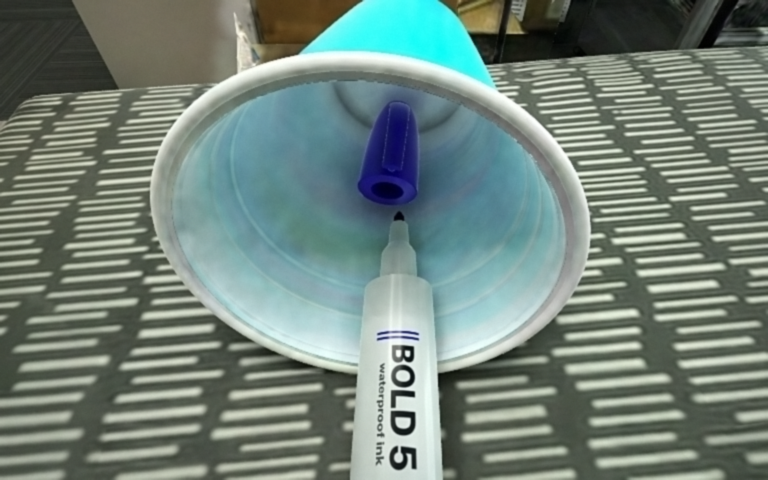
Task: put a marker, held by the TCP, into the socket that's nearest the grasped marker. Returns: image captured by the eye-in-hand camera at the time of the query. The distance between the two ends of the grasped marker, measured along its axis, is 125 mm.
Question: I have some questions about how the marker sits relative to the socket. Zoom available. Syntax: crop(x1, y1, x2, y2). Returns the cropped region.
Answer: crop(340, 170, 480, 310)
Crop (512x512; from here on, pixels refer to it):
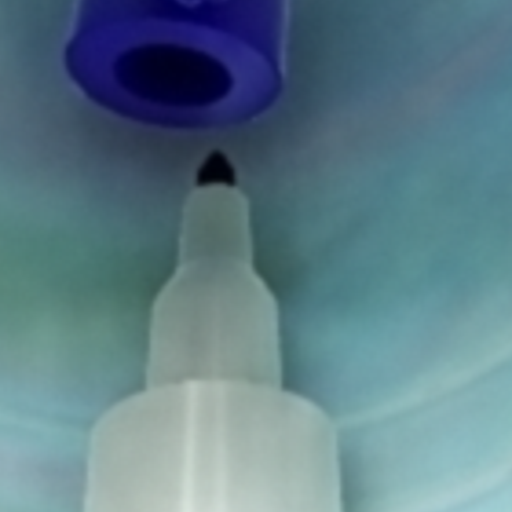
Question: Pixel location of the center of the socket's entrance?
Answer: x=173, y=75
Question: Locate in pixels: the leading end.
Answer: x=216, y=152
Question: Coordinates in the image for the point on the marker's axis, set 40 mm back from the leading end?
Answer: x=214, y=453
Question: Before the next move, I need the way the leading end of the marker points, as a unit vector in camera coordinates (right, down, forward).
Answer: [0.03, -0.67, 0.74]
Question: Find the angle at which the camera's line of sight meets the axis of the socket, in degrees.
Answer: 46°
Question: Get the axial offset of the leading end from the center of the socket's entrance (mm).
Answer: 7.4 mm
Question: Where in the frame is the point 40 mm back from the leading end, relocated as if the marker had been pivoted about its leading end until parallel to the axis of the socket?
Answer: x=179, y=499
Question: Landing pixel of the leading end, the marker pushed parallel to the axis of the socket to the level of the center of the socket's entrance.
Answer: x=221, y=99
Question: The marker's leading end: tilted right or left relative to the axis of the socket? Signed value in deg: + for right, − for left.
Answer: -3
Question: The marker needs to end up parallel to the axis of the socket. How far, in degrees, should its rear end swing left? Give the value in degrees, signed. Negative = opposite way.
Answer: 3
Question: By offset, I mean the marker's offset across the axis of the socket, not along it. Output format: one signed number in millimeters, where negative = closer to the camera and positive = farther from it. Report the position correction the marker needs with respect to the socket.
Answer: -2.8
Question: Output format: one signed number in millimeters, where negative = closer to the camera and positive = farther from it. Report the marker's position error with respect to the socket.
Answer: 2.8
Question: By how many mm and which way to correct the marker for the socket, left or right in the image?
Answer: 5.3 mm left
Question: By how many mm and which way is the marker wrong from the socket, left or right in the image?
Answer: 5.3 mm right
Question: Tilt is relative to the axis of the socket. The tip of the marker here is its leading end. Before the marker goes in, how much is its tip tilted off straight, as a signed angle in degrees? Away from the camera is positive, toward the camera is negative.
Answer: +10°
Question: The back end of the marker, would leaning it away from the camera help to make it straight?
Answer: Yes
